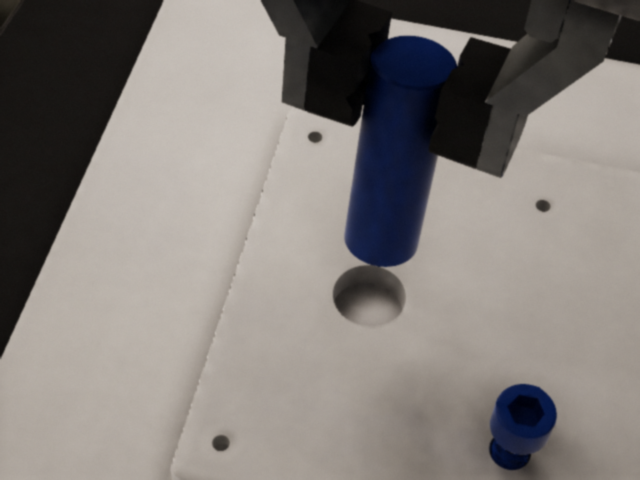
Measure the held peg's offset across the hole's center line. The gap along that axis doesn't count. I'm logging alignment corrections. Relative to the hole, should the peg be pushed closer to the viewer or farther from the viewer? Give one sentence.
It should be pushed farther from the viewer.

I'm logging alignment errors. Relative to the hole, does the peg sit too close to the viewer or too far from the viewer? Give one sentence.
It sits too close to the viewer.

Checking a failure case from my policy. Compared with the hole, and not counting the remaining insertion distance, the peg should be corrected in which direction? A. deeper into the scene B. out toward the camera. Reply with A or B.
A

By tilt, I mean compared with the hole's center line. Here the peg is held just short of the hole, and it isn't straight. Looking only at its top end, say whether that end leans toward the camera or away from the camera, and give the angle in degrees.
Away from the camera, 7°

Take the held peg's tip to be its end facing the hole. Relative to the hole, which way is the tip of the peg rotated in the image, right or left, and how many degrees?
Left, 2 degrees

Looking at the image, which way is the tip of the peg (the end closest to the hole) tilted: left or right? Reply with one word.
left

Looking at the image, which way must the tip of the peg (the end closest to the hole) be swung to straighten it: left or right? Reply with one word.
right

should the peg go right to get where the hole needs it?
no
